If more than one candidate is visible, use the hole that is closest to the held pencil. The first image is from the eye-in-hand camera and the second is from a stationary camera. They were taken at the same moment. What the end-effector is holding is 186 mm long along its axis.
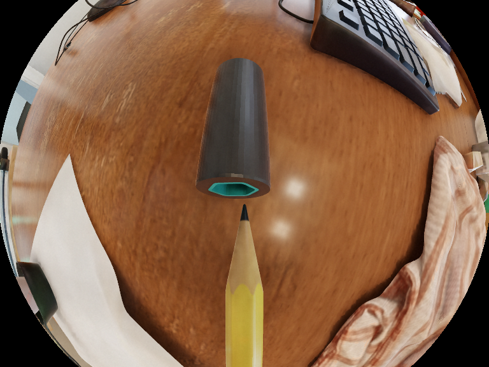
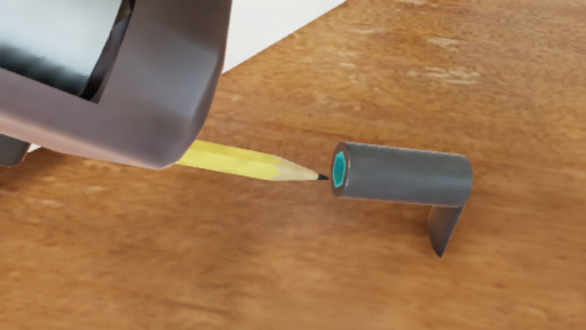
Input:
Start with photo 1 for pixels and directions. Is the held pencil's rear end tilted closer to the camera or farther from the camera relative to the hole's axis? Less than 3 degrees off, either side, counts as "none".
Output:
closer
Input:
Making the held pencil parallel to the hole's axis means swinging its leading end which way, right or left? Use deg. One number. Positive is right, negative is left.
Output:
1
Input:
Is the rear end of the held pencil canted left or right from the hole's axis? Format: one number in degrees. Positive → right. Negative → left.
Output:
1
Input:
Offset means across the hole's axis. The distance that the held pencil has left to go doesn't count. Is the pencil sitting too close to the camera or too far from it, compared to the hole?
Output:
Too far
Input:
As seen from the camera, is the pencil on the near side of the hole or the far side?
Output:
far
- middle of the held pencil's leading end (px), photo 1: (244, 203)
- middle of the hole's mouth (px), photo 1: (232, 190)
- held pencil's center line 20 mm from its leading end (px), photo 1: (244, 292)
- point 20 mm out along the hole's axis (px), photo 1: (230, 278)
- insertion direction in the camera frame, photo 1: [0.02, -0.95, 0.32]
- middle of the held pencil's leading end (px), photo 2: (329, 178)
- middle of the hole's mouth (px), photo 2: (338, 169)
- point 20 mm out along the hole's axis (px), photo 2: (275, 163)
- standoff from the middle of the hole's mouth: 2.9 mm
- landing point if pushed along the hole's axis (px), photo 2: (338, 179)
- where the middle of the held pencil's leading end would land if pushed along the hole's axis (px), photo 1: (244, 192)
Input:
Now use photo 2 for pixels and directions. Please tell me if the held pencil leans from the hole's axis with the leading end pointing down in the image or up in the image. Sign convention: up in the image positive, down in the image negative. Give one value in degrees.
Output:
-5
